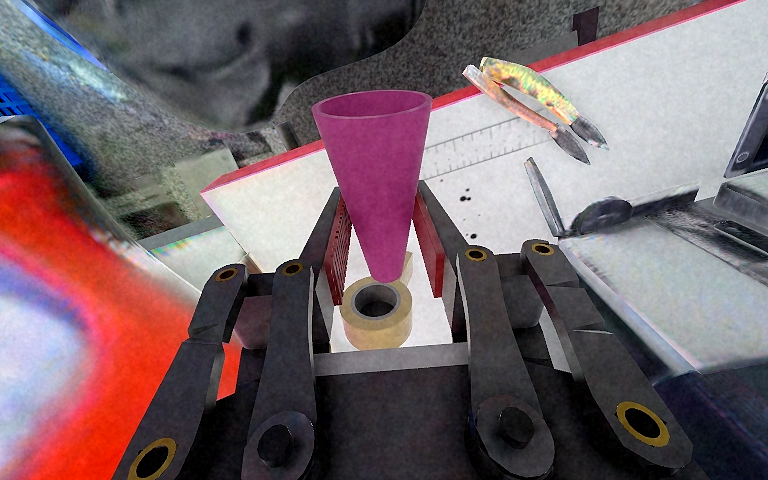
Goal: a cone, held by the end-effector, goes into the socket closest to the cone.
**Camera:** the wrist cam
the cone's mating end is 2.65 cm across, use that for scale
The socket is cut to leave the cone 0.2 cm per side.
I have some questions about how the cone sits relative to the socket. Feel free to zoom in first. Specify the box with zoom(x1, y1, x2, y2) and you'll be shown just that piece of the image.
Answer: zoom(260, 120, 510, 370)
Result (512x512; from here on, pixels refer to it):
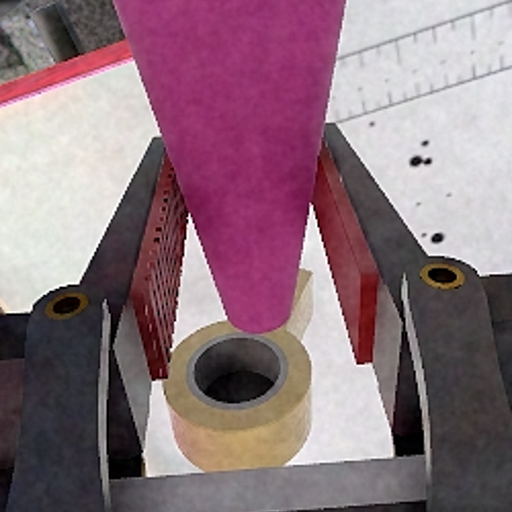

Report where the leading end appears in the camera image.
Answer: [258, 308]

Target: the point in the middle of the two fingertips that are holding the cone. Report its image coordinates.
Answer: [247, 170]

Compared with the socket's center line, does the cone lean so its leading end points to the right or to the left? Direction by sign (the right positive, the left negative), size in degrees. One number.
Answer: 1

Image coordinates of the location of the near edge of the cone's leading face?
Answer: [262, 334]

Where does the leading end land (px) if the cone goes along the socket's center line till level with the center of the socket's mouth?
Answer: [263, 366]

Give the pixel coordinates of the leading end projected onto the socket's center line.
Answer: [230, 310]

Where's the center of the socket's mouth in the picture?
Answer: [236, 368]

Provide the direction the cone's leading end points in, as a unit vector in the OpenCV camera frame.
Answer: [0.07, 0.77, 0.63]

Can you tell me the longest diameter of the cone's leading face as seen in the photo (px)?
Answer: 68 px

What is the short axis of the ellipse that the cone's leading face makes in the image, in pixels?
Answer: 49 px

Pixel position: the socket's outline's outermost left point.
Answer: [193, 372]

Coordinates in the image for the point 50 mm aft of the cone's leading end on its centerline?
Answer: [245, 175]

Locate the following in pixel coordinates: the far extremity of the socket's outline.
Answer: [234, 337]

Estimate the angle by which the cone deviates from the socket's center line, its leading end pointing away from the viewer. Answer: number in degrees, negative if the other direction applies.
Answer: 5

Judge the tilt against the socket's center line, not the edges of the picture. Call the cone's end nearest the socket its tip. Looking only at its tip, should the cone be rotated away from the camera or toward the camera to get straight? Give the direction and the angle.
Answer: Toward the camera, 5°
